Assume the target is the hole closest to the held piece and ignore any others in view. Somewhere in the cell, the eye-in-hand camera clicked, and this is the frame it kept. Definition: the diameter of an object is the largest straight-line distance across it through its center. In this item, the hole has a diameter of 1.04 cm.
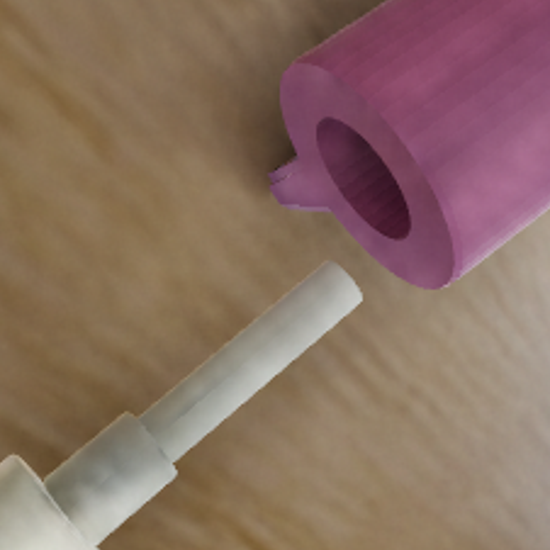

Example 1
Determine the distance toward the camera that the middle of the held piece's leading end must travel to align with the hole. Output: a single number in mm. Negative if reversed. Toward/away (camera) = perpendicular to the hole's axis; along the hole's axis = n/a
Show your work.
Leading end at (343, 281), hole at (361, 179)
Gap along the axis ≈ 5.8 mm
Pushed straight in, it lands at (407, 233)
Its miss has a component of 5.3 px toward the camera
Scale that way ≈ 5.15 px/mm
Offset = 5.3 / 5.15 = 1.0 mm
Answer: -1.0
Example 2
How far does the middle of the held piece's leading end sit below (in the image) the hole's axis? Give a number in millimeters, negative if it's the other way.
5.0
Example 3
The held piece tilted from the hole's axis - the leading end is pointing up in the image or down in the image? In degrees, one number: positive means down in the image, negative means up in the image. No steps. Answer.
-3
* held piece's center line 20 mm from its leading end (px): (110, 476)
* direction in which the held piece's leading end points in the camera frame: [0.75, -0.60, 0.29]
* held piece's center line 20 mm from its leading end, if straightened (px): (99, 462)
